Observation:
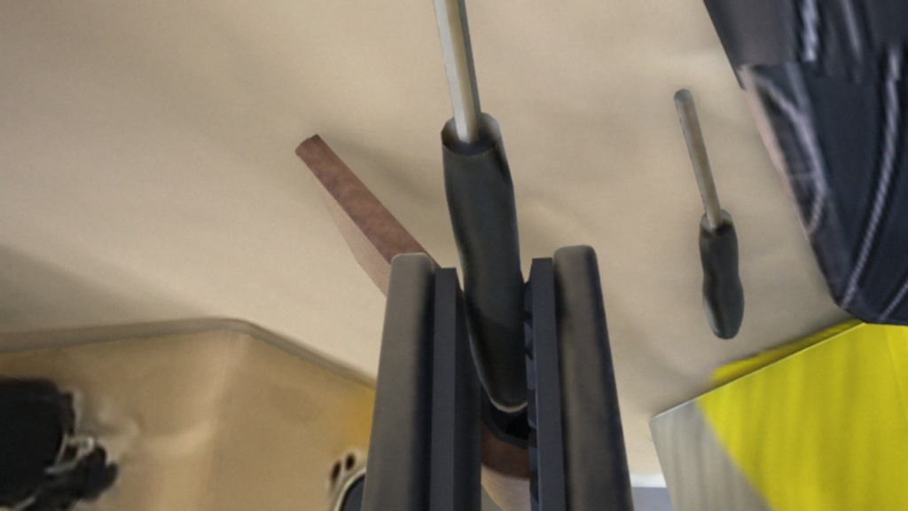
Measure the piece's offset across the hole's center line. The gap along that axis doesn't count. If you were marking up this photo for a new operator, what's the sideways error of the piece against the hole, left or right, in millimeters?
Left, 2.1 mm
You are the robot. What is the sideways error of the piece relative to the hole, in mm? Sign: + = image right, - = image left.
-2.1 mm
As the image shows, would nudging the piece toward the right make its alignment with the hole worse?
No
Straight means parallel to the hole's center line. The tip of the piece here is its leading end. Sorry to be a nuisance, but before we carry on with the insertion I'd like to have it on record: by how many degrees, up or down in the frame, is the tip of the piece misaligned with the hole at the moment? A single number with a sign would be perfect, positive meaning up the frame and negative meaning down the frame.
-12°
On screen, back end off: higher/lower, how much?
Higher, 12°
